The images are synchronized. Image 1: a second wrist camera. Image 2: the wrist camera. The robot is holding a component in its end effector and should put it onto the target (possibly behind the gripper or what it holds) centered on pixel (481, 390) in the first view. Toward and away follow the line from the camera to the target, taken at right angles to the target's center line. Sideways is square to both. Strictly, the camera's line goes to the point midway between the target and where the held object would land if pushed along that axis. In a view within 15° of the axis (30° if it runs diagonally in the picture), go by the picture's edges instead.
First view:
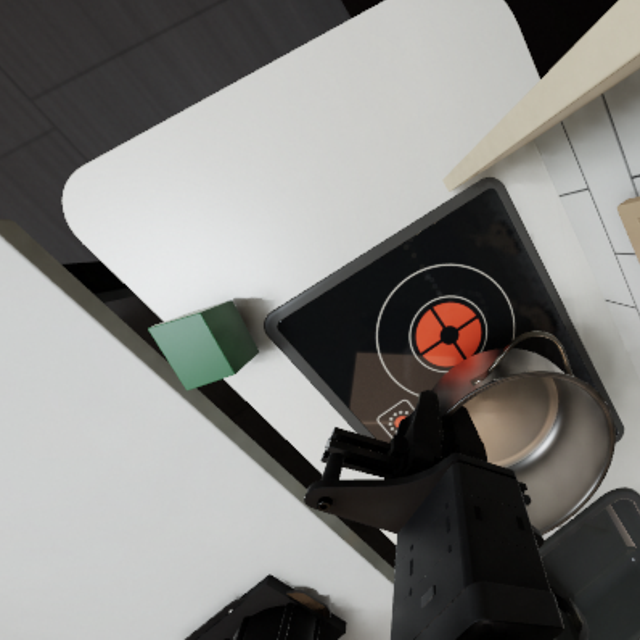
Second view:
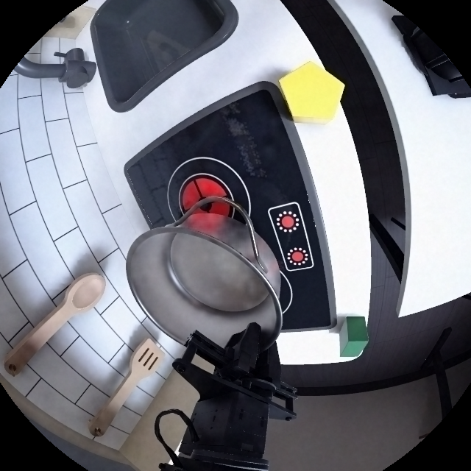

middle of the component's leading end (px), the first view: (494, 414)
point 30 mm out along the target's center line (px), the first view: (493, 408)
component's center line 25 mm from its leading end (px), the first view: (506, 437)
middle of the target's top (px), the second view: (230, 252)
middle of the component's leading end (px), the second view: (218, 270)
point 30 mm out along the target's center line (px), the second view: (219, 269)
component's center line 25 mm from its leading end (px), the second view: (207, 287)
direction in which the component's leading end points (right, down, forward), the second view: [0.28, -0.40, 0.87]
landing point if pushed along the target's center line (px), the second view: (231, 250)
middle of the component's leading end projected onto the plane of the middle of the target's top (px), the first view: (480, 393)
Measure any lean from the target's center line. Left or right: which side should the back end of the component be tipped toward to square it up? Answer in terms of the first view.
Right
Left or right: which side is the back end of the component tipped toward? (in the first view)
Left
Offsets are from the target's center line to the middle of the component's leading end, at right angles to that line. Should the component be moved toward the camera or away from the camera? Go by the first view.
toward the camera
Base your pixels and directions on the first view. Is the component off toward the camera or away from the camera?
away from the camera
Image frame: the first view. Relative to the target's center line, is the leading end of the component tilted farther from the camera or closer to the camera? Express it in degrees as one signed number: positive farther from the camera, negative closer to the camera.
-3
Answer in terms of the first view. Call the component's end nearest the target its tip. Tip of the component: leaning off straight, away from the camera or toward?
Toward
